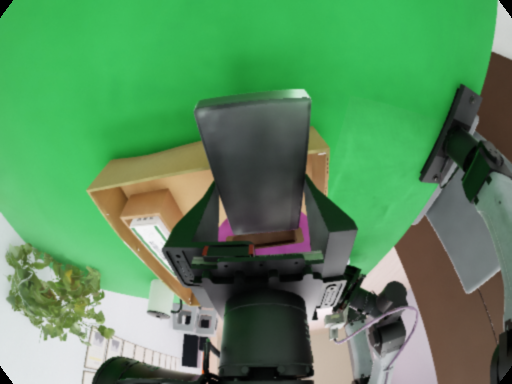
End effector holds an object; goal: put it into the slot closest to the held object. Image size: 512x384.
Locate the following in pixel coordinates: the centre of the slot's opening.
[263, 239]
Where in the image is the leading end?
[265, 227]
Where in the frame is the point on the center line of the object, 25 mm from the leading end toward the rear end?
[264, 215]
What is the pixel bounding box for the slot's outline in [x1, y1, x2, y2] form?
[232, 228, 297, 250]
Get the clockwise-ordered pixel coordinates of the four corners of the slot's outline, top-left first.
[232, 237], [294, 228], [297, 241], [232, 250]
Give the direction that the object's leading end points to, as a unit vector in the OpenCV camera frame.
[0.09, 0.65, 0.75]
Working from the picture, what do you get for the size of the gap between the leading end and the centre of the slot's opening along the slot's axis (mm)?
18.5
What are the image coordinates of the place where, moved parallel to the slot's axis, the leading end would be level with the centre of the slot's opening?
[267, 235]
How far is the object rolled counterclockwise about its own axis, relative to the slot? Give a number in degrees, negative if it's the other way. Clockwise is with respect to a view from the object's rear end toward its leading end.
-1
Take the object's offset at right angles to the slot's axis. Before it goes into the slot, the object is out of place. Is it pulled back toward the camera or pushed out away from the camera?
Pushed out
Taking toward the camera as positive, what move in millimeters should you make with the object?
5.1 mm
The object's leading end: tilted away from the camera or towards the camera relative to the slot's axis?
away
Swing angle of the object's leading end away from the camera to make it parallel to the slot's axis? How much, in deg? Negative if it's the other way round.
-7
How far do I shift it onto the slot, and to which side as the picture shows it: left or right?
4.9 mm to the left
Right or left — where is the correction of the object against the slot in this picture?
Left
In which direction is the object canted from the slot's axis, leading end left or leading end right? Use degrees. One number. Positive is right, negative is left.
-2
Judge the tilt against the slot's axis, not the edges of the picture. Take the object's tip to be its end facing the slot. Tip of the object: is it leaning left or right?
Left.
